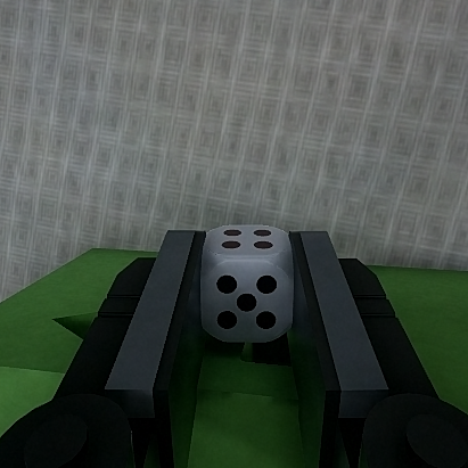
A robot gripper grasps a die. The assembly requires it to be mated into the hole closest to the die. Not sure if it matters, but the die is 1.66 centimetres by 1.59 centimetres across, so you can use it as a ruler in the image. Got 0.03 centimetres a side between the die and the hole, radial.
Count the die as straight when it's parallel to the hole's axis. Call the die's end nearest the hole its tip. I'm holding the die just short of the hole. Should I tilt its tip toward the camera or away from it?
Toward the camera.
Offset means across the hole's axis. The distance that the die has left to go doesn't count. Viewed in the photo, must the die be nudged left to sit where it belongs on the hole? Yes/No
No
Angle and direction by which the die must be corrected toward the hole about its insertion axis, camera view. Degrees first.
9° clockwise
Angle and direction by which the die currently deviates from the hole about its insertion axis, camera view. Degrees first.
9° counterclockwise
